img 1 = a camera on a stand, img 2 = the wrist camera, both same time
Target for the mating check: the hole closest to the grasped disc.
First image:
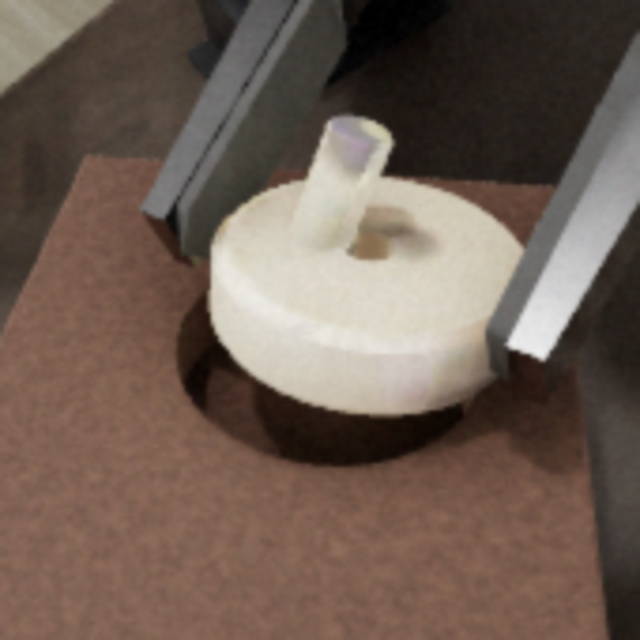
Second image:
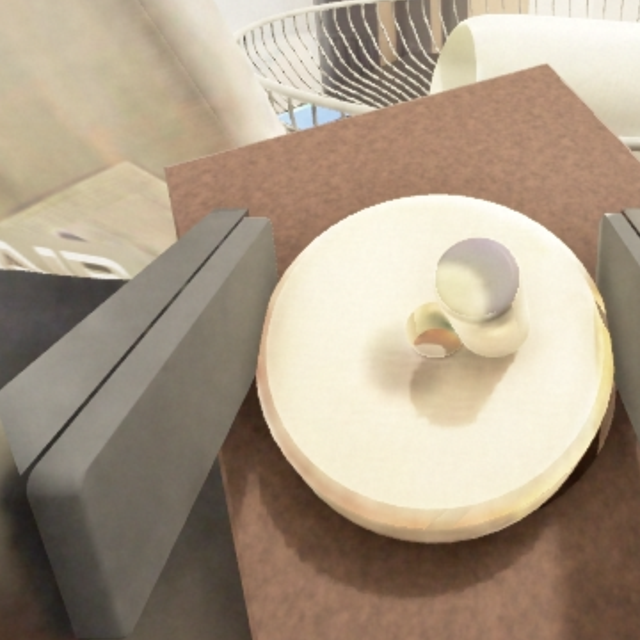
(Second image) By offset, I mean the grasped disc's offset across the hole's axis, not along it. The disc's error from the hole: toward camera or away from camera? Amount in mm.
Toward camera, 3 mm.
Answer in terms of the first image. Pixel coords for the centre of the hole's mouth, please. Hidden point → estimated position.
x=322, y=349
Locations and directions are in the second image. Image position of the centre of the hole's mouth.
x=463, y=367
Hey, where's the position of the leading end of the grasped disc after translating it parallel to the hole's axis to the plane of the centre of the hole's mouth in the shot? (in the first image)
x=354, y=345
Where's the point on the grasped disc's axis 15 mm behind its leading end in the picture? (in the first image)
x=370, y=228
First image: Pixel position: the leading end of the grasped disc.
x=357, y=319
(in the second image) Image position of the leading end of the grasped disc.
x=437, y=370
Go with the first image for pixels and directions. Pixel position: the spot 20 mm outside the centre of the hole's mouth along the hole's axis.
x=330, y=241
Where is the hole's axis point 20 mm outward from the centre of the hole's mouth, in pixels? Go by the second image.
x=462, y=281
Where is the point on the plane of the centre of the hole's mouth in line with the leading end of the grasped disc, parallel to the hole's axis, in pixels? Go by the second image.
x=439, y=388
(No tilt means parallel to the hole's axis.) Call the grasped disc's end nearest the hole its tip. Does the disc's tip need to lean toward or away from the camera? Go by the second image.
It needs to lean toward the camera.
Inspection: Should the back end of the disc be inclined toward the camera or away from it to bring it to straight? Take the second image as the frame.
The back end should be inclined 7° away from the camera.
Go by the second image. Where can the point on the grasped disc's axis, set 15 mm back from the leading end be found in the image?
x=435, y=317
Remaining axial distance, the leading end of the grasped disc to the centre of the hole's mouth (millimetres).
5 mm
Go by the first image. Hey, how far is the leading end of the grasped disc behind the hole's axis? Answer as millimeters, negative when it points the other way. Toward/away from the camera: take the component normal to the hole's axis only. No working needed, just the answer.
2
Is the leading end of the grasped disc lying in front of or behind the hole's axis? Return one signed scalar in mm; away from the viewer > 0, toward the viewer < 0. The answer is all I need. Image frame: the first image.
2
